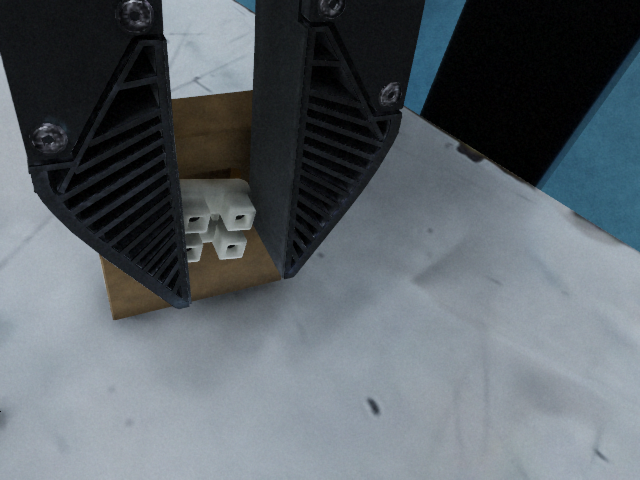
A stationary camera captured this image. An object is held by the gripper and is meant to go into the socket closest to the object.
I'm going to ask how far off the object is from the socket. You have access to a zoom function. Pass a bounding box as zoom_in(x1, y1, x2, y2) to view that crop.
zoom_in(120, 120, 300, 300)
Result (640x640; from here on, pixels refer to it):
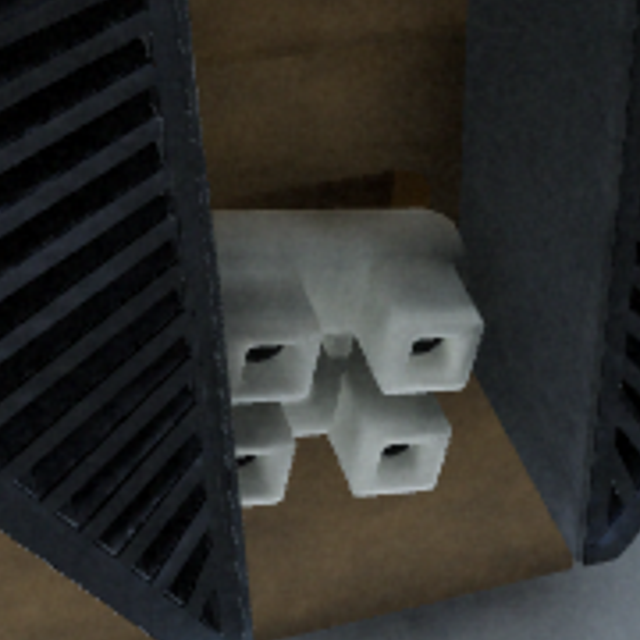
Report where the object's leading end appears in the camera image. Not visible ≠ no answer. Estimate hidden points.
(284, 291)
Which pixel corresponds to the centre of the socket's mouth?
(268, 282)
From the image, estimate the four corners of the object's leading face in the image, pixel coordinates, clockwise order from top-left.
(152, 201), (447, 198), (399, 369), (121, 384)
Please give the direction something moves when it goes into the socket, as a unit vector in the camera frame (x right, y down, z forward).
[-0.38, -0.77, 0.51]
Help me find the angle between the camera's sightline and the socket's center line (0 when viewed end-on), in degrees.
51
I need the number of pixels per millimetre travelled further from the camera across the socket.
8.3
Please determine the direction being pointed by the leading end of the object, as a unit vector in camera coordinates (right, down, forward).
[-0.41, -0.68, 0.61]
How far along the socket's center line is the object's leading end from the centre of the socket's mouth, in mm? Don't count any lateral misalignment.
3.8 mm
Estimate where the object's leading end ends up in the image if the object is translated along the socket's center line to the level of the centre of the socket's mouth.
(271, 255)
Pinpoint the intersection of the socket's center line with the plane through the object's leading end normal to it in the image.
(281, 318)
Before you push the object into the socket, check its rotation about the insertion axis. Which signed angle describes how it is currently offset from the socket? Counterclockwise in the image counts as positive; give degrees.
-12°
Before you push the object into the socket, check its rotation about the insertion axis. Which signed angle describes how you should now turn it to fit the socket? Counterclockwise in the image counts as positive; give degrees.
+12°
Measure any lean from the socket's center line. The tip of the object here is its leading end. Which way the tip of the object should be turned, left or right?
It should be turned to the right.
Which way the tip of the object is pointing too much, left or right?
It points too much to the left.
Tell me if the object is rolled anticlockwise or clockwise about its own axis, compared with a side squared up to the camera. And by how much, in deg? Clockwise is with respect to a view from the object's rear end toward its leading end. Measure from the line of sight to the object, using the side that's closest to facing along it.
28° clockwise
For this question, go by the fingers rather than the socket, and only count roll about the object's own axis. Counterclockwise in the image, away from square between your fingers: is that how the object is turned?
No
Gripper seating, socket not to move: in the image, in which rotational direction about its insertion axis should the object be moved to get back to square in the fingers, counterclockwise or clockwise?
Counterclockwise
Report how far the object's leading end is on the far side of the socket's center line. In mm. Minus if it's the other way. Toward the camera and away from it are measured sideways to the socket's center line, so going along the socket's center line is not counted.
-3.0
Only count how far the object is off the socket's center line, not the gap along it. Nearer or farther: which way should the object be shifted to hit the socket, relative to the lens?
Farther
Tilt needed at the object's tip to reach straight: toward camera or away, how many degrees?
Toward, 7°
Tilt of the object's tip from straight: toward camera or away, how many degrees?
Away, 7°
